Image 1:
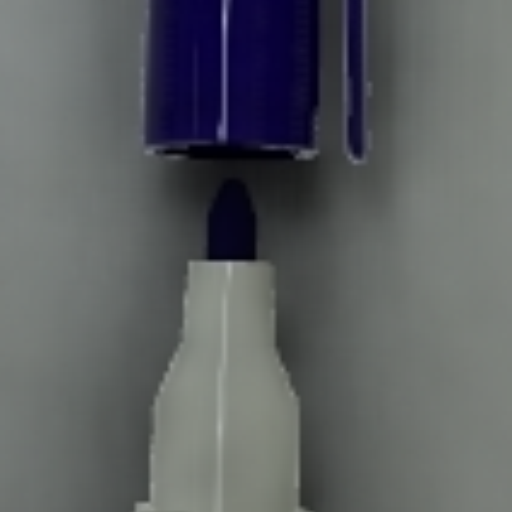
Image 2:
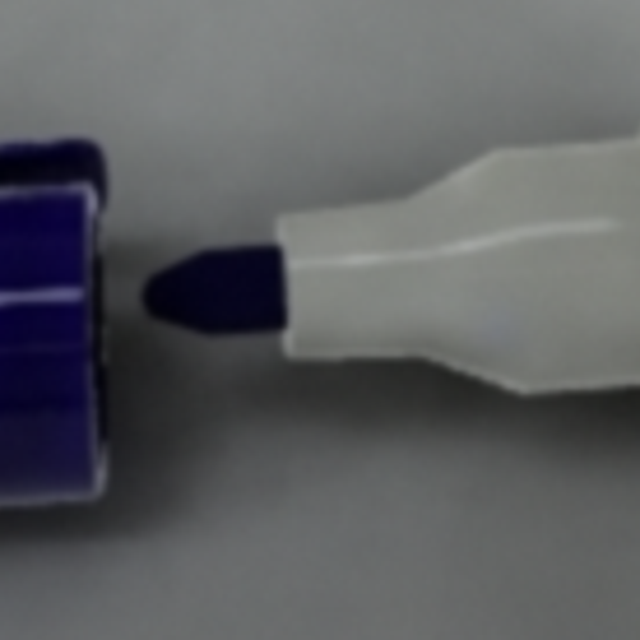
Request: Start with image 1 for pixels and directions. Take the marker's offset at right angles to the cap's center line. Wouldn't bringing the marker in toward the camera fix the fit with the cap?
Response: No
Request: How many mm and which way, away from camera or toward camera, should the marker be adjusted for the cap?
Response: 2 mm away from the camera.
